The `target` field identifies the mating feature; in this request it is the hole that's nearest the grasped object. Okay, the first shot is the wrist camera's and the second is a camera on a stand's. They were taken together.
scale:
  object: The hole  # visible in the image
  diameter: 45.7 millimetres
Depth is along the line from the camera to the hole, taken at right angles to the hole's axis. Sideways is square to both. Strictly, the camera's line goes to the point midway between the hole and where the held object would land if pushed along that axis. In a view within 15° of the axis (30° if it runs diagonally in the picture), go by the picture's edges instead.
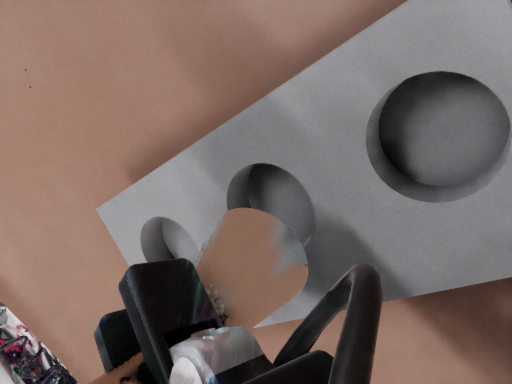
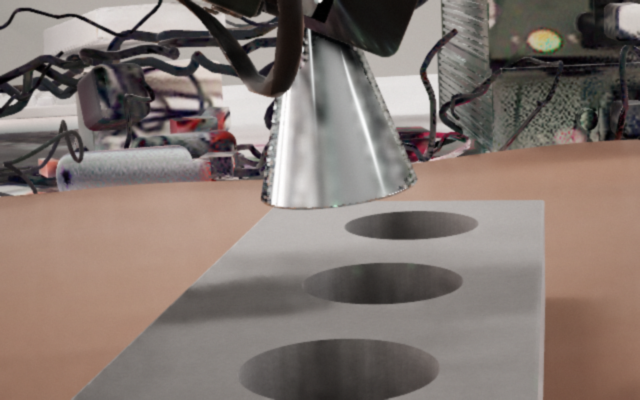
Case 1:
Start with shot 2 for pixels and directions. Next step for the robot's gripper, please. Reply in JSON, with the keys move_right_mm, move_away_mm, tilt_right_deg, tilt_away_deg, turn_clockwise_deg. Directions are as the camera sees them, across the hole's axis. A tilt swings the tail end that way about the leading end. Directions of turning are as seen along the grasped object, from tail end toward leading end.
{"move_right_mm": 11.2, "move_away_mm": 2.5, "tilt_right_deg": 5, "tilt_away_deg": 2, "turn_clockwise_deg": 0}
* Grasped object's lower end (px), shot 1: (255, 257)
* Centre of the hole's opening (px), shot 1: (268, 211)
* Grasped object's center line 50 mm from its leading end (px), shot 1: (183, 346)
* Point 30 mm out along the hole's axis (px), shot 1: (232, 239)
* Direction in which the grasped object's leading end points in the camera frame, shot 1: [0.42, -0.39, 0.82]
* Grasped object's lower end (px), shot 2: (339, 189)
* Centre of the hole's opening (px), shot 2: (382, 282)
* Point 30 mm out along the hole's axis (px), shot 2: (378, 178)
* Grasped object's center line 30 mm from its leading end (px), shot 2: (325, 82)
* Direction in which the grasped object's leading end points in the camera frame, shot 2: [0.13, 0.97, 0.22]
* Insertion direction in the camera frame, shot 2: [0.04, 0.98, 0.19]
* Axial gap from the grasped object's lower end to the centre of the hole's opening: 27.7 mm
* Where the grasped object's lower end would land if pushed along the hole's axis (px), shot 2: (342, 285)
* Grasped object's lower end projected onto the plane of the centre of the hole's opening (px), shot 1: (286, 228)
